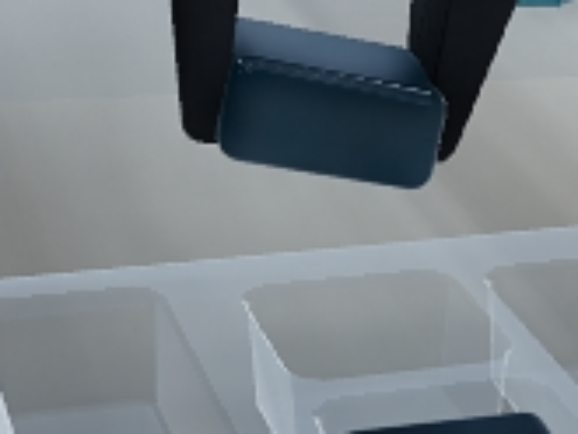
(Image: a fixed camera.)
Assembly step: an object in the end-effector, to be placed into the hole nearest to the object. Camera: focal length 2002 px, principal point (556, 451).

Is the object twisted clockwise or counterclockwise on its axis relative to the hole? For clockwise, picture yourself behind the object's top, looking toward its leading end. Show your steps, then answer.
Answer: Across its leading end, its midline runs from (208, 133) to (413, 168)
Matched to the hole, that would run from (211, 138) to (410, 164)
So it's rolled about 9° clockwise
=> clockwise
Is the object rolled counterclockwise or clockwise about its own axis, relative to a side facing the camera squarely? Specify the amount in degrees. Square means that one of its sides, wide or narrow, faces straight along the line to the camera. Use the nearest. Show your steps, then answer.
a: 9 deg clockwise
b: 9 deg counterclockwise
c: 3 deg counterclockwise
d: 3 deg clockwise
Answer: Across its leading end, its midline runs from (208, 133) to (413, 168)
Square to the camera, that would run from (208, 129) to (415, 173)
So it's rolled about 9° counterclockwise
=> b
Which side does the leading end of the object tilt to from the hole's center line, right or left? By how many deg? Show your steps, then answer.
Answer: Leading end at (312, 151)
10 mm back along its center line: (332, 50)
If it were straight, that would be at (312, 50)
The difference has a component of 20.0 px right
At about 10.61 px/mm, that's 20.0 / 10.61 = 1.9 mm
Its top leans asin(1.9 / 10) = 11° that way, so its leading end points left
=> 11 deg left
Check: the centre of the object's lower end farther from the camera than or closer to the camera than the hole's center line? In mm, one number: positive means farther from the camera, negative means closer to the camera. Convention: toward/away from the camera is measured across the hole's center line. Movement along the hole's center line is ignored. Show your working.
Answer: Leading end at (312, 151), hole at (374, 321)
Gap along the axis ≈ 16.2 mm
Pushed straight in, it lands at (313, 305)
Its miss has a component of 15.6 px farther from the camera
Scale that way ≈ 3.99 px/mm
Offset = 15.6 / 3.99 = 3.9 mm
=> 3.9
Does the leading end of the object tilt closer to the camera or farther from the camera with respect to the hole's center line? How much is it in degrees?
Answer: 5 deg closer
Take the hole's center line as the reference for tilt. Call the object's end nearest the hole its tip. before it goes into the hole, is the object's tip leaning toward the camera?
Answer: yes
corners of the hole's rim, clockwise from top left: (237, 288), (444, 268), (520, 356), (295, 382)
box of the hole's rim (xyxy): [237, 268, 520, 382]
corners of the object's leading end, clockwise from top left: (201, 106), (397, 140), (430, 199), (216, 163)
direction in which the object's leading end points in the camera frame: [-0.23, 0.90, 0.36]
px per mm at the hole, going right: 10.1
